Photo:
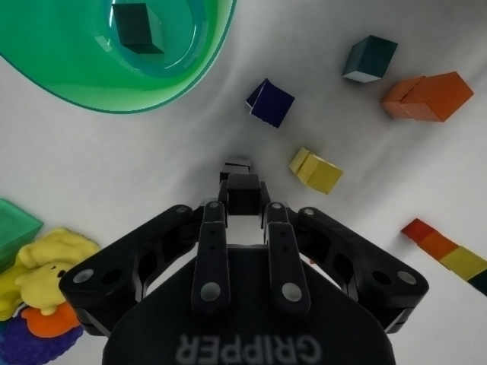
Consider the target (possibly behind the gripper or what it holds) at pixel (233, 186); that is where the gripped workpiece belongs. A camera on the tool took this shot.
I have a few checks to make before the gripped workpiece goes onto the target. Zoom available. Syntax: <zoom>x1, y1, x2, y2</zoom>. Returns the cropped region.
<zoom>200, 130, 300, 230</zoom>
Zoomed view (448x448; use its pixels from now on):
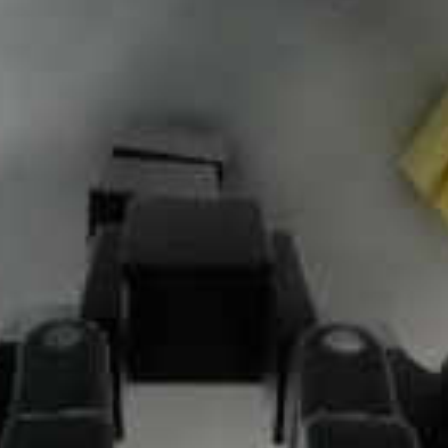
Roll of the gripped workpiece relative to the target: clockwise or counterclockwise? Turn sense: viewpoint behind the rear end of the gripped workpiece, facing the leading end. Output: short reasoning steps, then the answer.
Across its leading end, its midline runs from (129, 252) to (258, 253)
Matched to the target, that would run from (129, 248) to (258, 257)
So it's rolled about 4° counterclockwise
=> Counterclockwise
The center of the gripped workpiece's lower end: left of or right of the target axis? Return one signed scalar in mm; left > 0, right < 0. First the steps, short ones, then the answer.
Leading end at (194, 253), target at (149, 254)
Gap along the axis ≈ 3.4 mm
Pushed straight on, it lands at (194, 246)
Its miss has a component of 44.0 px right
Scale that way ≈ 4.94 px/mm
Offset = 44.0 / 4.94 = 8.9 mm
=> -8.9
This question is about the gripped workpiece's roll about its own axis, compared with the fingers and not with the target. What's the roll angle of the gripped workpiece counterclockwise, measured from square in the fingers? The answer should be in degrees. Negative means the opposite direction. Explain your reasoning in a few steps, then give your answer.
Across its leading end, its midline runs from (129, 252) to (258, 253)
Square in the fingers, that would run from (129, 251) to (258, 254)
So it's rolled about 1° counterclockwise
=> 1
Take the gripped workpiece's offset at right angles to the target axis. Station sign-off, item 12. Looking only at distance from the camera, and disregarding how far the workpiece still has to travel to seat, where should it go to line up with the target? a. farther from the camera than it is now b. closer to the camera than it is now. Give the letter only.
a
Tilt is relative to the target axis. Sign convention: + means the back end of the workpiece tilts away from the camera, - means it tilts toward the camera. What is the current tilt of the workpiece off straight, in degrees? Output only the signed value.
+7
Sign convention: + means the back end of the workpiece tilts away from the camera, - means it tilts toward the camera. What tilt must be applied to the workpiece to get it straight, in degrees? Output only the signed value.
-7
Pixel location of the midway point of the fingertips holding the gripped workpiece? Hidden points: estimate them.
(194, 272)
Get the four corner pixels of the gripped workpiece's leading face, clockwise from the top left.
(128, 194), (262, 195), (255, 307), (131, 306)
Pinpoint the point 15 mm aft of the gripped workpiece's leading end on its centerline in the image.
(195, 294)
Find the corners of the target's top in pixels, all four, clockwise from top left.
(88, 189), (218, 200), (207, 316), (83, 306)
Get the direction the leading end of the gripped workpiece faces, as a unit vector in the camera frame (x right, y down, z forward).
[-0.01, -0.48, 0.88]
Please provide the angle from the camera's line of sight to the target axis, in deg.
23
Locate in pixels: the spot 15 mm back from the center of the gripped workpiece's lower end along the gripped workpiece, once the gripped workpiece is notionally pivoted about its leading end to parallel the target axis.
(193, 284)
